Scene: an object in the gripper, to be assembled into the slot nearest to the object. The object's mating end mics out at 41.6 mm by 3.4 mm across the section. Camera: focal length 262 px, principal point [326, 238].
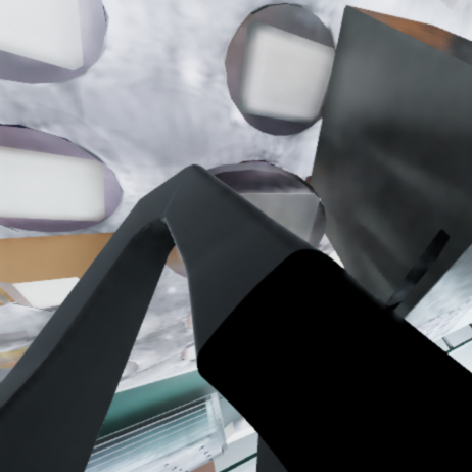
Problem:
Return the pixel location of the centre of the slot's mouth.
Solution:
[410, 281]

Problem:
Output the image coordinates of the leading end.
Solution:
[323, 229]

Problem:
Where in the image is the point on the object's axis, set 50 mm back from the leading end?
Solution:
[108, 254]

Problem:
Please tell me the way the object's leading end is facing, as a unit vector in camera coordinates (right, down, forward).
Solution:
[0.92, -0.12, 0.38]

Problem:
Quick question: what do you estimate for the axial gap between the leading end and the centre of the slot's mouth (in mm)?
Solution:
22.6 mm

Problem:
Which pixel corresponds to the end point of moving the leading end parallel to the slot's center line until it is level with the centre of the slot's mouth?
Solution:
[386, 217]

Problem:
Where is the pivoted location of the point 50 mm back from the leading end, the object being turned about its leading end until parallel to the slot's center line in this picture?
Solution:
[106, 270]

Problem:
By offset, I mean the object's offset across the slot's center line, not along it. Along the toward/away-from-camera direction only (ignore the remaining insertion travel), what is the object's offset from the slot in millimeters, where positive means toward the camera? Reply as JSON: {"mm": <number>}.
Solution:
{"mm": -2.7}

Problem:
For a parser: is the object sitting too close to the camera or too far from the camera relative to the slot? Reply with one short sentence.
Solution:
It is too far from the camera.

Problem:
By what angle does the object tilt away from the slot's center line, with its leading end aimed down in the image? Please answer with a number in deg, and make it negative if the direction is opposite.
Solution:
4

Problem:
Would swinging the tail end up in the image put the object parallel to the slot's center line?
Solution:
no

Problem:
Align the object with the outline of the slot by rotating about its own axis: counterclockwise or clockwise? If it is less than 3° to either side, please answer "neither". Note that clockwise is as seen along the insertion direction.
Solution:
neither

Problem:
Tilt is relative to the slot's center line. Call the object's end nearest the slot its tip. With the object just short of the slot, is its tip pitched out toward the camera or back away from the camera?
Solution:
Out toward the camera

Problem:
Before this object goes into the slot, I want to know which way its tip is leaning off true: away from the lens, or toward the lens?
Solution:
Toward the lens

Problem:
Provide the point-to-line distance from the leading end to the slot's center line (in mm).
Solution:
21.3 mm
